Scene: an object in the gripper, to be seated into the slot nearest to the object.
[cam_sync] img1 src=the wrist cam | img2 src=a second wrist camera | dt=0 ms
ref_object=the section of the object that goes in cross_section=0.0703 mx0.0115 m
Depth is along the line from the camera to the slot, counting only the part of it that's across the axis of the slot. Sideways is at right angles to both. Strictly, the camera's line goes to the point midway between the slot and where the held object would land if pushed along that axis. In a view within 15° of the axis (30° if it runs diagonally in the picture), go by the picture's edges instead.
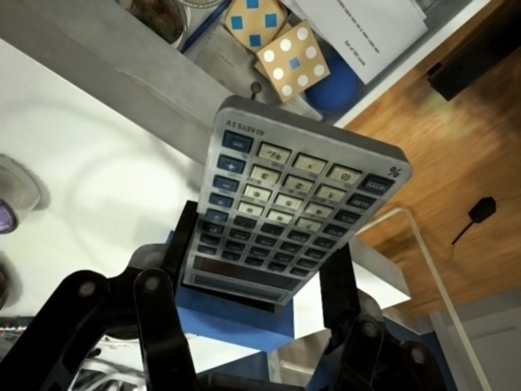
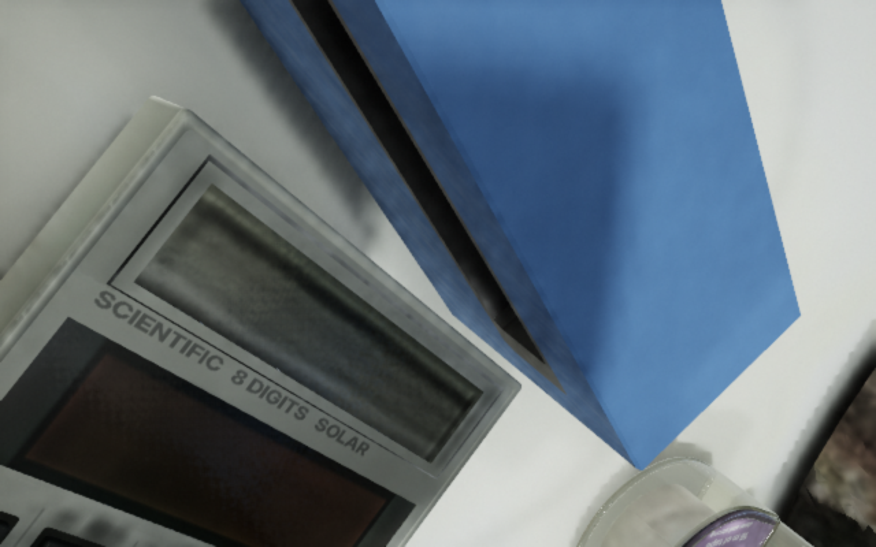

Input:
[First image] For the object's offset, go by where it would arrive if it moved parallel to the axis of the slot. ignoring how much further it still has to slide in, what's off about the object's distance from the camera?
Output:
it's too close

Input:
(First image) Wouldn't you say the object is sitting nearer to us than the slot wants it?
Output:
Yes

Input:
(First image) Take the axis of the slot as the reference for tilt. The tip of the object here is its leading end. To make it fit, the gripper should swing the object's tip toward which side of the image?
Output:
Left

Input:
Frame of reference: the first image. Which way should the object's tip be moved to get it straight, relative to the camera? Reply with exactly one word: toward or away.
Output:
toward

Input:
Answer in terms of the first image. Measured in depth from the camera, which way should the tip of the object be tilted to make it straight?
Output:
Toward the camera

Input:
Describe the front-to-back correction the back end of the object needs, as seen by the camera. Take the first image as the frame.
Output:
Leaning away from the camera
